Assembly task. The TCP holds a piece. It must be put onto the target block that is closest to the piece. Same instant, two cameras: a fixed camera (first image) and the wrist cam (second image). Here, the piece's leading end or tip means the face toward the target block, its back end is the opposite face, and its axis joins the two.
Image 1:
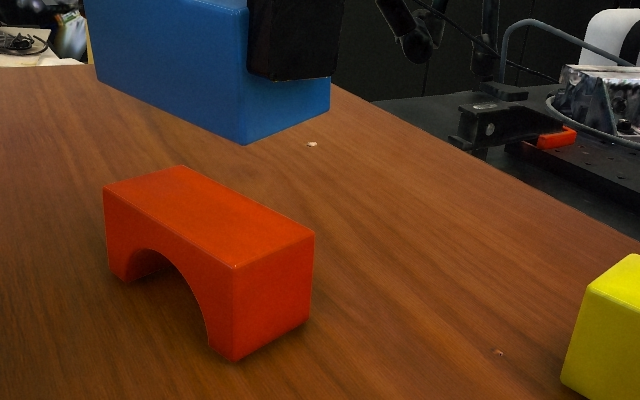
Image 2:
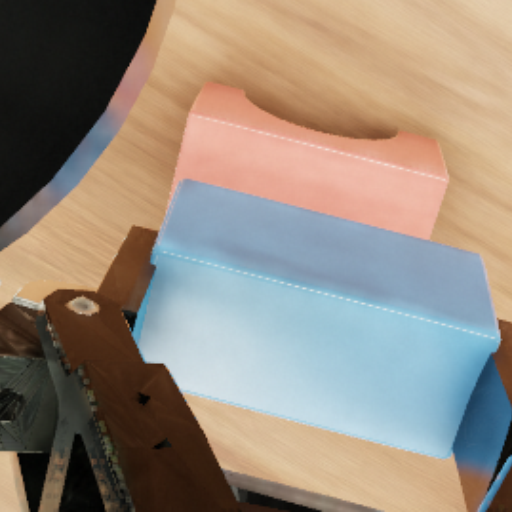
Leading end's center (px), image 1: (207, 96)
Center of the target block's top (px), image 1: (204, 207)
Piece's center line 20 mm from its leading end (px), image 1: (199, 15)
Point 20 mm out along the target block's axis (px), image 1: (204, 139)
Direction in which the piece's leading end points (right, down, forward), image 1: [0.00, 0.86, 0.51]
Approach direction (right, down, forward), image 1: [-0.08, 0.90, 0.42]
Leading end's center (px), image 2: (313, 274)
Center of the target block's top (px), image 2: (303, 203)
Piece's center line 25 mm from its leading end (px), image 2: (307, 348)
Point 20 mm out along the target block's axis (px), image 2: (300, 236)
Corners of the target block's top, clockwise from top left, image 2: (188, 111), (451, 176), (414, 292), (162, 229)
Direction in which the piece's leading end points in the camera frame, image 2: [0.11, -0.42, 0.90]
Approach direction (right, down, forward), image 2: [0.09, -0.31, 0.95]
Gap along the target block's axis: 33.1 mm
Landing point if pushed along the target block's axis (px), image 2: (316, 214)
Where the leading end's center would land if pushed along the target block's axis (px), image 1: (207, 213)

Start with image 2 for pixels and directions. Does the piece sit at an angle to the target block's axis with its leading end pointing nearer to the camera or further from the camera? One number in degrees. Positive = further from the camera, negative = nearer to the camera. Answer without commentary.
-7

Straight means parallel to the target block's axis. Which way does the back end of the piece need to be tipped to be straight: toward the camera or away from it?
The back end needs to be tipped toward the camera.

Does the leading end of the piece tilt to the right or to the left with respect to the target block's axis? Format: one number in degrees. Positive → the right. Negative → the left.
1

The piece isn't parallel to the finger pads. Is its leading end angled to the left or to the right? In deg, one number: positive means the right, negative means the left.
0

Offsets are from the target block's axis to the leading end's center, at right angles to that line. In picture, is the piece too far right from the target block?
Yes

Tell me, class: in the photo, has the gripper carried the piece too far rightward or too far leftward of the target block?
It has carried it too far rightward.

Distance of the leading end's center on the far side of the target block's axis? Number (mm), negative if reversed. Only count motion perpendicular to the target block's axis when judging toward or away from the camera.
2.4

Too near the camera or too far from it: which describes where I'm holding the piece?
Too far from it.

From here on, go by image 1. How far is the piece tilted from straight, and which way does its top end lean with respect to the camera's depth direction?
5 degrees, top end toward the camera

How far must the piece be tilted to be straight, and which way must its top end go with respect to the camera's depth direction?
5 degrees, top end away from the camera
